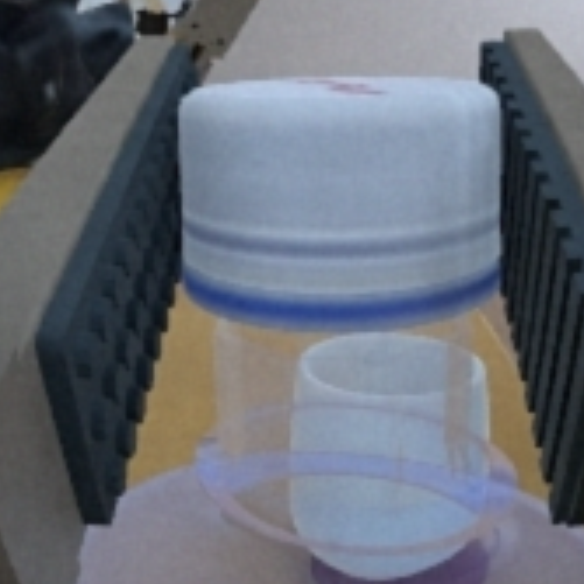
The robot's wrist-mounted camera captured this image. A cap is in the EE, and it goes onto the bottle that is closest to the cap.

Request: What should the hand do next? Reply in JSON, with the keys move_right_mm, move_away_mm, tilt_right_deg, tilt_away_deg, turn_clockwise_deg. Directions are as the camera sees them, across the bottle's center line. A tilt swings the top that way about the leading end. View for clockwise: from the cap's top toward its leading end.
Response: {"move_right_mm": -0.1, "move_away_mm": -1.6, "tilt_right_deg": 0, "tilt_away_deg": 0, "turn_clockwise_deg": 0}
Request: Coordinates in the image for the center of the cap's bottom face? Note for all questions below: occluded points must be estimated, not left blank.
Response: [342, 281]
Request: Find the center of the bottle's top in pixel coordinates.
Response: [341, 316]
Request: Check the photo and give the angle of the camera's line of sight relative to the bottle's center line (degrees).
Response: 72 degrees
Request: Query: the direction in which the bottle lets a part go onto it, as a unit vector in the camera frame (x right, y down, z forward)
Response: [0.03, 0.99, 0.11]
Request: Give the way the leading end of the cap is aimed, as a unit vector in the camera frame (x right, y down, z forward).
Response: [0.03, 0.99, 0.12]
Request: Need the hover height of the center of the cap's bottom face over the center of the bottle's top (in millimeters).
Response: 3.5 mm
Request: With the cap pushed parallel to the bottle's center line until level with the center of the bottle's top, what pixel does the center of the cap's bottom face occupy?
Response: [342, 312]
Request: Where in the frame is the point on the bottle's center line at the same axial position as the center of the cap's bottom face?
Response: [341, 285]
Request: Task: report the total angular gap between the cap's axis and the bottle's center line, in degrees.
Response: 0 degrees
